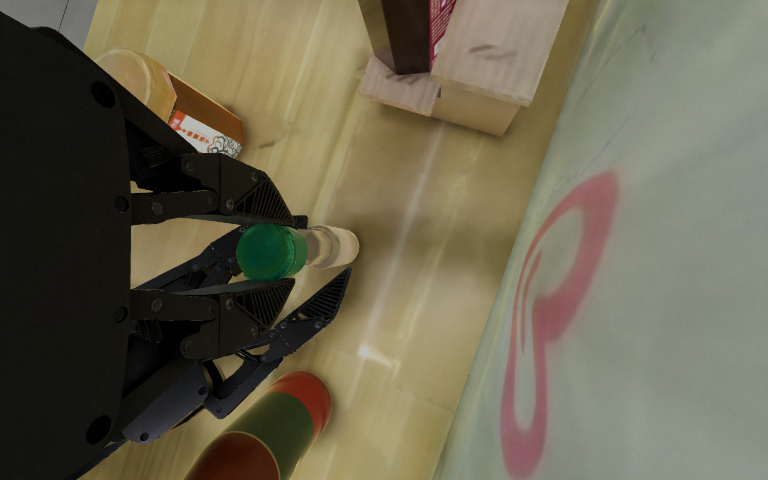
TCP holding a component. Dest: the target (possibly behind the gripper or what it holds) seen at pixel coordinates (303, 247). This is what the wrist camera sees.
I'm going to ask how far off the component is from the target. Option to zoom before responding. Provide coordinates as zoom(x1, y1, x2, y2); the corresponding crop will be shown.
zoom(260, 190, 360, 290)
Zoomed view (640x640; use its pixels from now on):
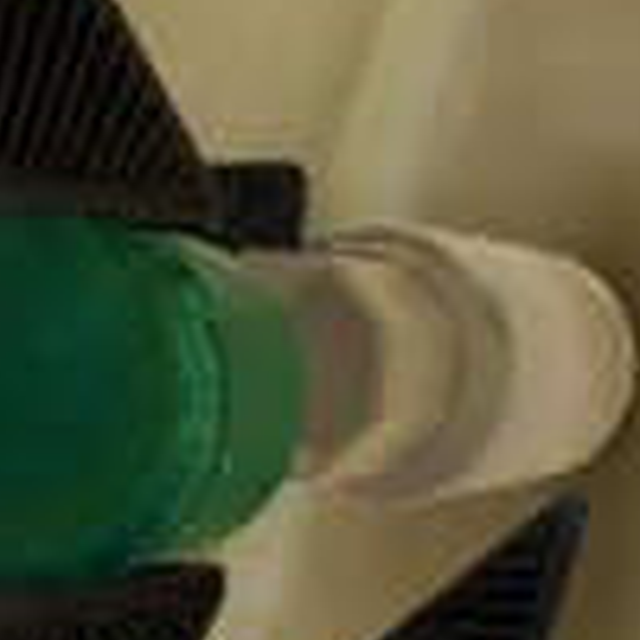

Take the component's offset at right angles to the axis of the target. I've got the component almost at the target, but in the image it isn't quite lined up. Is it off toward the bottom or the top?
bottom

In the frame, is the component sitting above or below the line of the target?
Below

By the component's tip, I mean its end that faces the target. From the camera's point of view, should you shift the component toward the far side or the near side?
The near side

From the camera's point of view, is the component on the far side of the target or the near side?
The far side

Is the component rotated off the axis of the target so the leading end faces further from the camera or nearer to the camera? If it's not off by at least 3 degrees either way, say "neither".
neither

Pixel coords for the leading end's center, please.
(153,396)

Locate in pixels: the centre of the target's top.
(277,365)

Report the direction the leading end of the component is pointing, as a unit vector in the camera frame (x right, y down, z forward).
[0.13, 0.02, 0.99]

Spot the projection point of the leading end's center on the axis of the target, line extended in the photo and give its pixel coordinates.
(174,364)

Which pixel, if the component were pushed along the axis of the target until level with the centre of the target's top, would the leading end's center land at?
(258,393)

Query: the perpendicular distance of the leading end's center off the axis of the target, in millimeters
3.9 mm

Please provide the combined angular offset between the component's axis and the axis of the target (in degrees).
1 degree
